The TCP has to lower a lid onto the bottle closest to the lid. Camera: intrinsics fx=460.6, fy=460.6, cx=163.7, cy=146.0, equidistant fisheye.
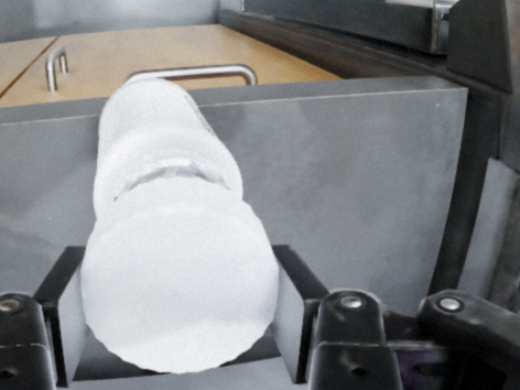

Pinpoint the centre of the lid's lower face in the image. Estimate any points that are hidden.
[178, 263]

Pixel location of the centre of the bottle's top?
[174, 219]

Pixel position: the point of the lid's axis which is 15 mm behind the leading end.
[179, 291]

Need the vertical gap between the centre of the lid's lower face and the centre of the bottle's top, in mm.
21.9 mm

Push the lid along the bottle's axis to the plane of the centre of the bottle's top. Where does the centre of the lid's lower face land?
[168, 224]

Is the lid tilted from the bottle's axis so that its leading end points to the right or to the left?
Right

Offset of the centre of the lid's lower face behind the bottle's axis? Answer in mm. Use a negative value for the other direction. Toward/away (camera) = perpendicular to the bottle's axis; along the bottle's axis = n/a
1.4

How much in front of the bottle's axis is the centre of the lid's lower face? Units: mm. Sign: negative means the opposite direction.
-1.4

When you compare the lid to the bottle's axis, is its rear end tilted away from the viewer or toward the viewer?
Toward
